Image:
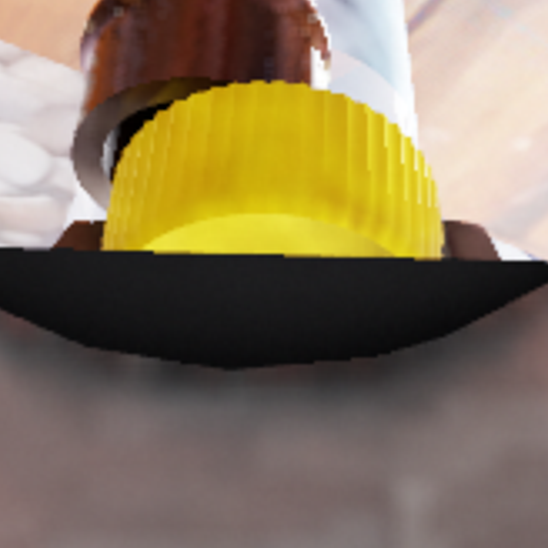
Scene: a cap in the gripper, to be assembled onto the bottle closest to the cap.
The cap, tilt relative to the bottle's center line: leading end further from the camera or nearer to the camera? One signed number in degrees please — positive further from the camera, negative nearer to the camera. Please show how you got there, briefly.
If it were straight, the cap would be seen about 54° from end-on
It's seen about 48° from end-on
Its tail end leans 54 - 48 = 6° nearer to the camera, so its leading end points further from the camera
Final answer: 6
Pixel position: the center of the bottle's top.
[197, 164]
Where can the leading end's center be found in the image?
[274, 203]
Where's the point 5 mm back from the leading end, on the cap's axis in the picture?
[273, 246]
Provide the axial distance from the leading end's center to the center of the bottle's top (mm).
4.4 mm
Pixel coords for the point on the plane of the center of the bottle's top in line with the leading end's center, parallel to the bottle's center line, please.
[274, 165]
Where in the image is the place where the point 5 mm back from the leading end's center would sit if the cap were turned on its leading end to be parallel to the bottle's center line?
[274, 249]
